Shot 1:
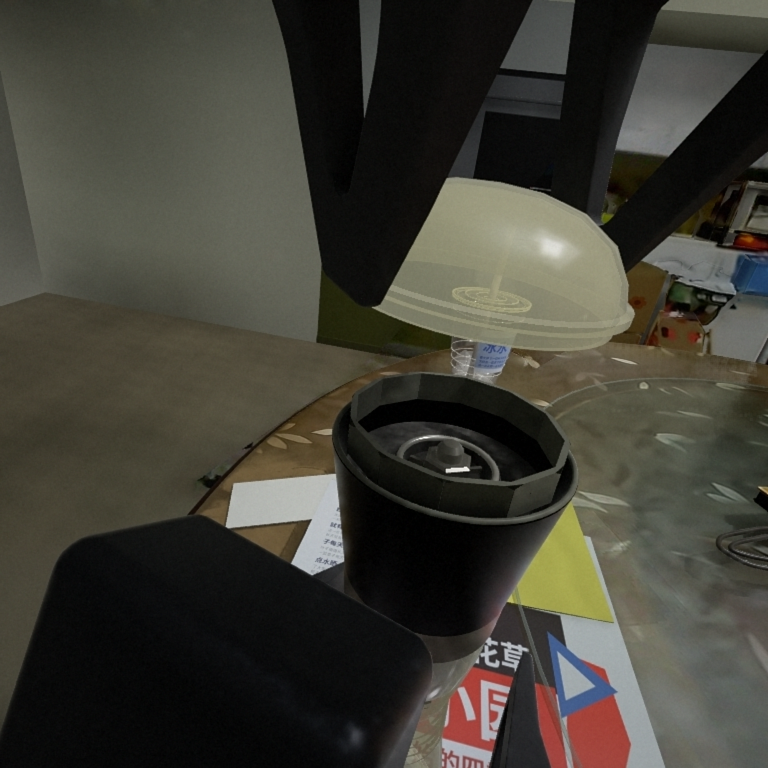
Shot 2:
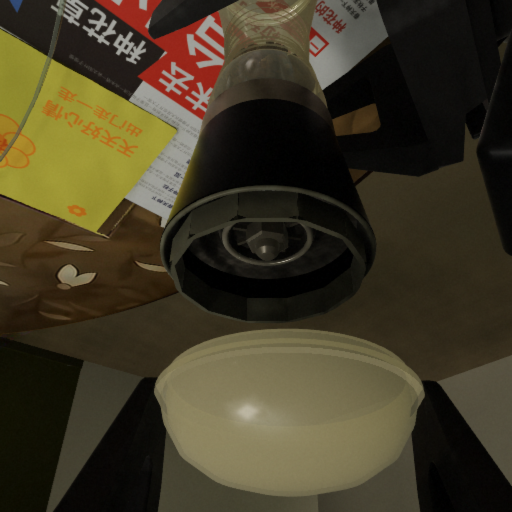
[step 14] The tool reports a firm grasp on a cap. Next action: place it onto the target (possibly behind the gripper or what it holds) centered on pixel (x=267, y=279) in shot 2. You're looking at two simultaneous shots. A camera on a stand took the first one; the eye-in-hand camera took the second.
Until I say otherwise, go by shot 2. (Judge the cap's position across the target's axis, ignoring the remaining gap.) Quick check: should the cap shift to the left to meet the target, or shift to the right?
It should shift to the left.
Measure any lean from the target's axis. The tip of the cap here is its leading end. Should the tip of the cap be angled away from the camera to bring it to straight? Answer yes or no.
no
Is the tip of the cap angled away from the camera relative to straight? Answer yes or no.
yes
